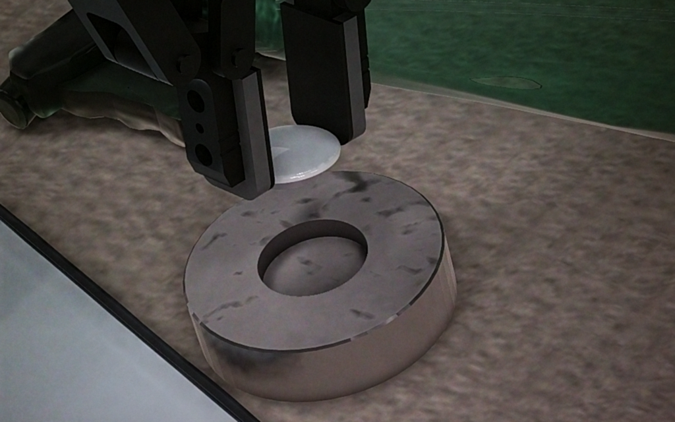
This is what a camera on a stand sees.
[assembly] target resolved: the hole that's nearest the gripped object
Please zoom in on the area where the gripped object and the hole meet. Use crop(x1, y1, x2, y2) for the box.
crop(150, 90, 410, 350)
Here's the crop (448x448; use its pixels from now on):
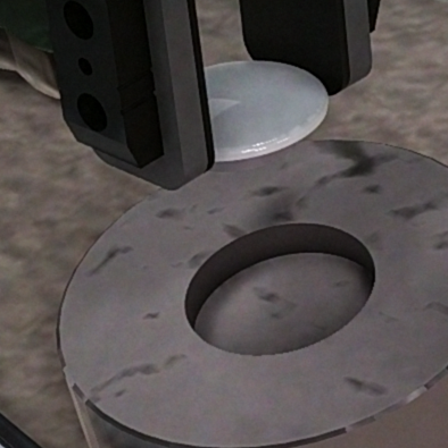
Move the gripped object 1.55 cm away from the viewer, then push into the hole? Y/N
No. That move goes the wrong way. Tilt the gripped object's upper end 7 deg to the left and 10 deg toward the viewer, pivoting on its bottom. Move the gripped object 1.55 cm toward the viewer. Then guide it straight in.
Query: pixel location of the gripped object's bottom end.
(238, 141)
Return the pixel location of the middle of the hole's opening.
(279, 288)
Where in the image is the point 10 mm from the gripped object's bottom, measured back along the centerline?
(229, 85)
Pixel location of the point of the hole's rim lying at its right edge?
(373, 261)
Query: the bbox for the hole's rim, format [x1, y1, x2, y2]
[184, 223, 374, 355]
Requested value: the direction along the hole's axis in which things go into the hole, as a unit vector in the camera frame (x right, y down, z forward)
[0.21, 0.74, 0.63]
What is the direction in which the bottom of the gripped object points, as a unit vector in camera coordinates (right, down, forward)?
[0.12, 0.86, 0.49]
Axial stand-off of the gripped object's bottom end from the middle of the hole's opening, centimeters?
1.80 cm
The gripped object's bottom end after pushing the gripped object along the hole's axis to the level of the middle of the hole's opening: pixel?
(263, 227)
